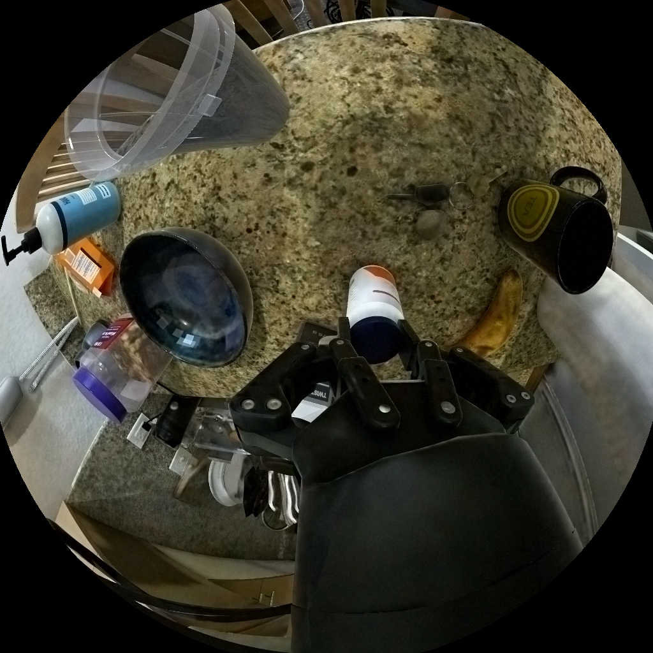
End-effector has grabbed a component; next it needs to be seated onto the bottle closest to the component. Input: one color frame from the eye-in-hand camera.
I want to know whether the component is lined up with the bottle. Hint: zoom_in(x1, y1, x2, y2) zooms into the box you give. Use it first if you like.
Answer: zoom_in(320, 280, 430, 390)
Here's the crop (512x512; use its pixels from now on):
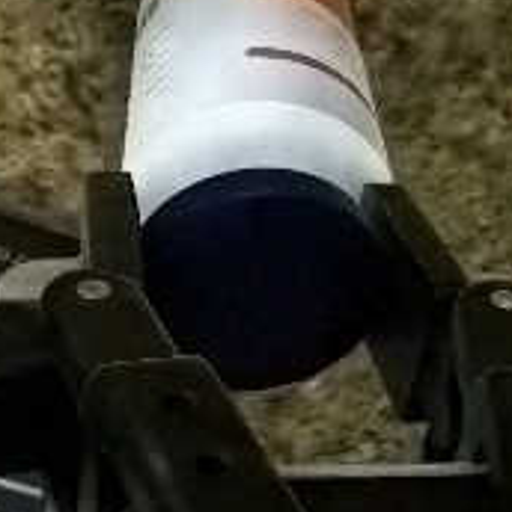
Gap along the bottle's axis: 4 mm
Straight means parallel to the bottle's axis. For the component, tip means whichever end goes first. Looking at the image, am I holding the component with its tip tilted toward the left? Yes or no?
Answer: Yes
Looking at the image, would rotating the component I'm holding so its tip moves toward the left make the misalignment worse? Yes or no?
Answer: Yes
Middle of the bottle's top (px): (263, 320)
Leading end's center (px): (252, 273)
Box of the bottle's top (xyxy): [160, 239, 366, 391]
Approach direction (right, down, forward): [0.13, -0.61, 0.78]
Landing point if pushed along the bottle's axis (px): (251, 257)
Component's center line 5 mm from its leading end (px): (256, 295)
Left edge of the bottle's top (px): (159, 325)
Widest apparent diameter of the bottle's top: 206 px
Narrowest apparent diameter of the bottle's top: 151 px
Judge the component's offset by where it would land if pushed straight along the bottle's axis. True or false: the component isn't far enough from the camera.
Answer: True
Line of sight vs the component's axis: 40.3°
